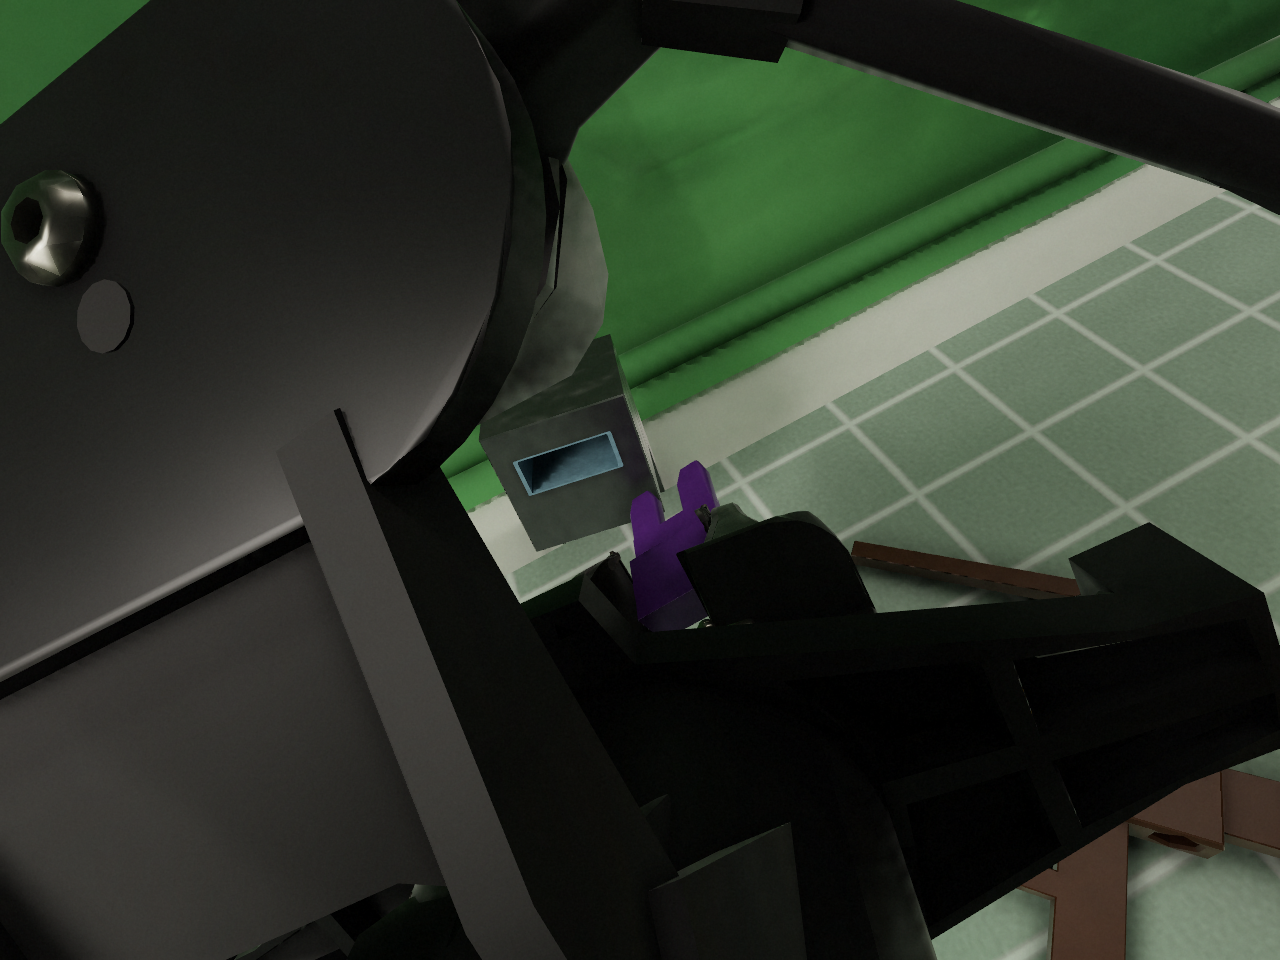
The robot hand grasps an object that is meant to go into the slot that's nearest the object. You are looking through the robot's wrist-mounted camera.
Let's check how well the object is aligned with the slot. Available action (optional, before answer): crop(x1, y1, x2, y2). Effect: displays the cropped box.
crop(340, 310, 790, 760)
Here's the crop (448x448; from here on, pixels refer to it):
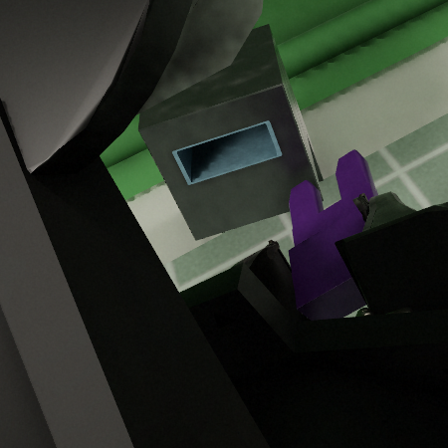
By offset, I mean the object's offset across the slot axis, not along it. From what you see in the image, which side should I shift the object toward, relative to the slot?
The left
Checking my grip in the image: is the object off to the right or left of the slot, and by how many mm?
Right, 26.7 mm
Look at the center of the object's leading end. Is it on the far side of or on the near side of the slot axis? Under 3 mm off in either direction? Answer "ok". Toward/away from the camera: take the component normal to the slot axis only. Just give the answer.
Far side
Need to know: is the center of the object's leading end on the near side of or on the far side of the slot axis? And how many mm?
Far side, 9.6 mm
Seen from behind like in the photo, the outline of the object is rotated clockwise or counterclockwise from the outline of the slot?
counterclockwise
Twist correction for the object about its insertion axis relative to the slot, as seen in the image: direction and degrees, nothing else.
clockwise 20°
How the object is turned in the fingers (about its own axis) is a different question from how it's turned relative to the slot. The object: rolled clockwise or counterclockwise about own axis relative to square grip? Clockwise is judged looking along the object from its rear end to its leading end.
Counterclockwise
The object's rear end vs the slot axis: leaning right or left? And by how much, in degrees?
Left, 1°
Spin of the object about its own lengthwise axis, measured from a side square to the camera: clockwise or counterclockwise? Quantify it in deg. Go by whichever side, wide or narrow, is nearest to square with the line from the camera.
Counterclockwise, 25°
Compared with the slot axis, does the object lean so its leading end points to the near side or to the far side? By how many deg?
Near side, 4°
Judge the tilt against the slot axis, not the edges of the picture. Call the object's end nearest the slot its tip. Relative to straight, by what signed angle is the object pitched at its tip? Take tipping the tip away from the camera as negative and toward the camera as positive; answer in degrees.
+4°
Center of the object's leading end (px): [325, 172]
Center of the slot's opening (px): [227, 153]
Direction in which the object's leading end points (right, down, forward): [-0.11, -0.62, 0.77]
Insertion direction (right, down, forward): [-0.13, -0.57, 0.81]
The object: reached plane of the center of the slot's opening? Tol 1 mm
No
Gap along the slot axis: 4.2 mm
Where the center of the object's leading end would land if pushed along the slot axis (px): [322, 163]
